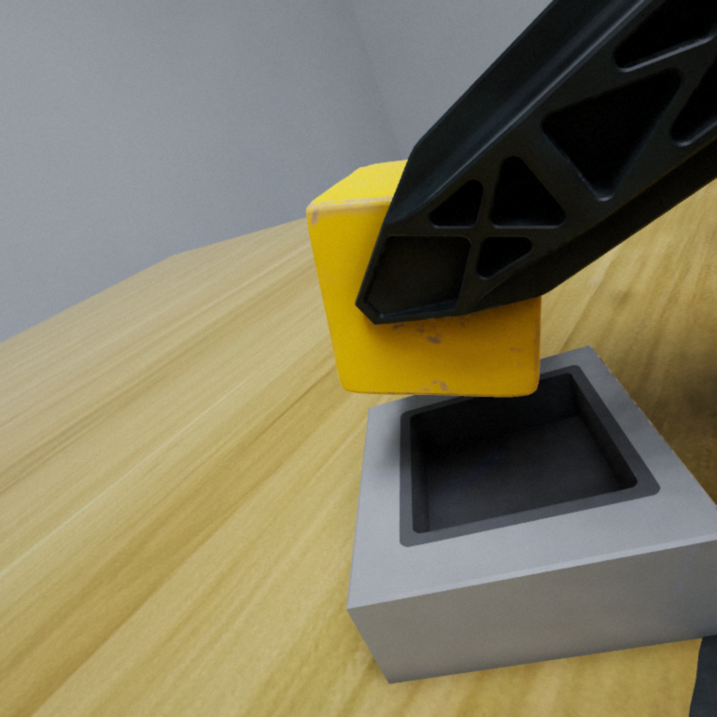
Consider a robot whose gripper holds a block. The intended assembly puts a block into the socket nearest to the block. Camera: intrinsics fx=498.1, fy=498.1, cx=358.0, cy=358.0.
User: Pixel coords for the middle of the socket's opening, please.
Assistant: (501, 443)

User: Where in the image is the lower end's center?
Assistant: (445, 350)

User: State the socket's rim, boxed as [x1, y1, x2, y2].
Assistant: [409, 371, 641, 535]

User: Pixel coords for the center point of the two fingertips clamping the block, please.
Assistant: (391, 270)

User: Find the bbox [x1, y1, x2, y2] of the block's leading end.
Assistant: [339, 311, 539, 401]

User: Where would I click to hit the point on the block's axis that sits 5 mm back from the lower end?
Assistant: (443, 331)

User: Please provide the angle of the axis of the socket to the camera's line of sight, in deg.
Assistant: 52°

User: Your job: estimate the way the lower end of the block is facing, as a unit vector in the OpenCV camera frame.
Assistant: [0.15, 0.87, 0.48]

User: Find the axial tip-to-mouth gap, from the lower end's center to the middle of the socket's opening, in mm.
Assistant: 24 mm

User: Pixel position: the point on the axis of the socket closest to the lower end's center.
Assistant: (473, 358)

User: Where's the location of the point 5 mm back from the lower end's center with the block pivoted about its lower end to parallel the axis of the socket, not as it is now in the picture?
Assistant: (438, 331)

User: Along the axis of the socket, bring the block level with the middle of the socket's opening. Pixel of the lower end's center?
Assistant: (472, 430)

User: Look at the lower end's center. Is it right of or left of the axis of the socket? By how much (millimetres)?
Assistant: Left, 6 mm

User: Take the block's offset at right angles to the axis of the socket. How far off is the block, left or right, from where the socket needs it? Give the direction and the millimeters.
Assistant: 6 mm left

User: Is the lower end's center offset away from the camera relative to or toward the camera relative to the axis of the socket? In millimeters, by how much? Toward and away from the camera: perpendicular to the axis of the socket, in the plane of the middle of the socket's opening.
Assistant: Away, 8 mm

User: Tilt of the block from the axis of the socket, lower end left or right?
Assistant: Left

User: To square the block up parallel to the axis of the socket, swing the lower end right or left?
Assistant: Right

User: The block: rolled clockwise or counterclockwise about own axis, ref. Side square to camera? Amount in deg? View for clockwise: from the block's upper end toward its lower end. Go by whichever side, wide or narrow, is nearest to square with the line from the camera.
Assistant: Clockwise, 9°

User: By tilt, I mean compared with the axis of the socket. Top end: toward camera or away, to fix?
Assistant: away

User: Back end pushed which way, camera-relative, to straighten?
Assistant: Away from the camera.

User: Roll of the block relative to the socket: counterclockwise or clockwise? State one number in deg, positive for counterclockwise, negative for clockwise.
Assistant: -11

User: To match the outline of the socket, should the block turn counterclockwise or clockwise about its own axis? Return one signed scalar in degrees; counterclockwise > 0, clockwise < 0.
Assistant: 11
